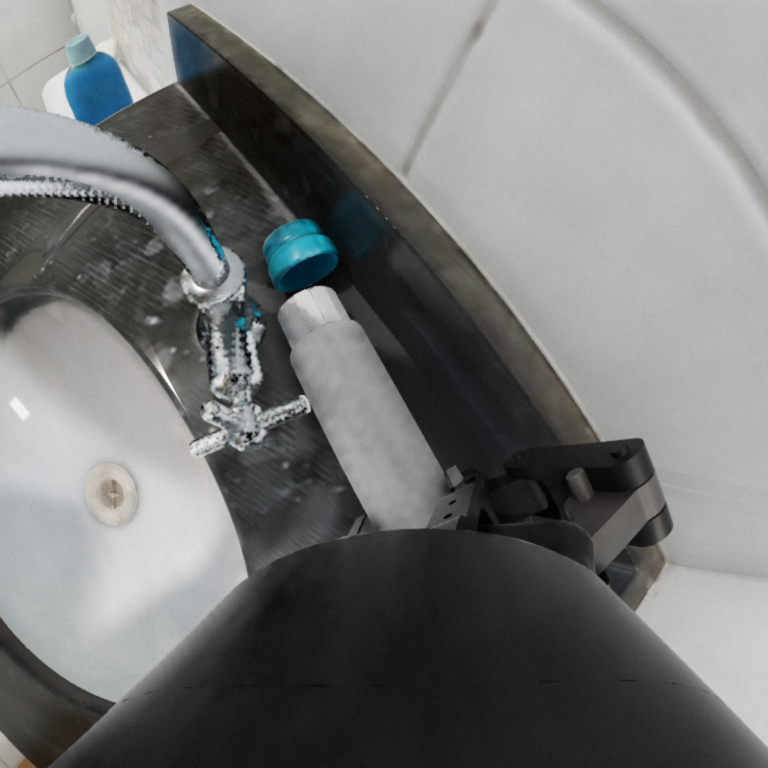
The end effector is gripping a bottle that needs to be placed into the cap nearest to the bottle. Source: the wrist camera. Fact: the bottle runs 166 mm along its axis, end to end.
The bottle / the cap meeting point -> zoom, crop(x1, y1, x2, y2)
crop(170, 190, 550, 570)
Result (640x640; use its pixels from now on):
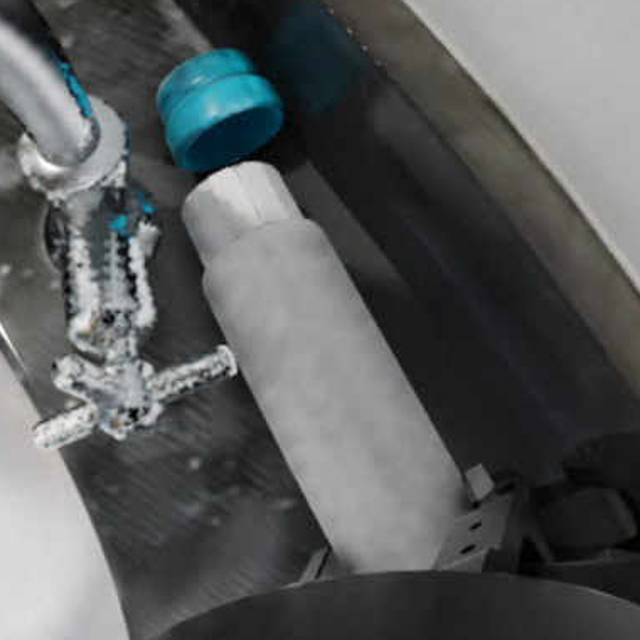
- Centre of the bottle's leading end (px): (230, 196)
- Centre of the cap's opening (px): (233, 139)
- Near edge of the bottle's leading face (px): (216, 171)
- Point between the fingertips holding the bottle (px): (415, 545)
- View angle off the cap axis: 66.9°
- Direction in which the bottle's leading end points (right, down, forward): [-0.47, -0.85, 0.25]

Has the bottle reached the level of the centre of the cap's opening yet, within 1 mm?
No
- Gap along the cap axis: 17 mm
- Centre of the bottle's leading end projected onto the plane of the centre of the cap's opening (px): (207, 152)

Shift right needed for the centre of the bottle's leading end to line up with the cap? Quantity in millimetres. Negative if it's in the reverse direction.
9

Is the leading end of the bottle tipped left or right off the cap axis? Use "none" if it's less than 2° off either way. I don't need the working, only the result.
none

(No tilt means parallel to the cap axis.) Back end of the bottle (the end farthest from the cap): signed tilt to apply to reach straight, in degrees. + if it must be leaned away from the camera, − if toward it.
11.5°
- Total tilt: 11.5°
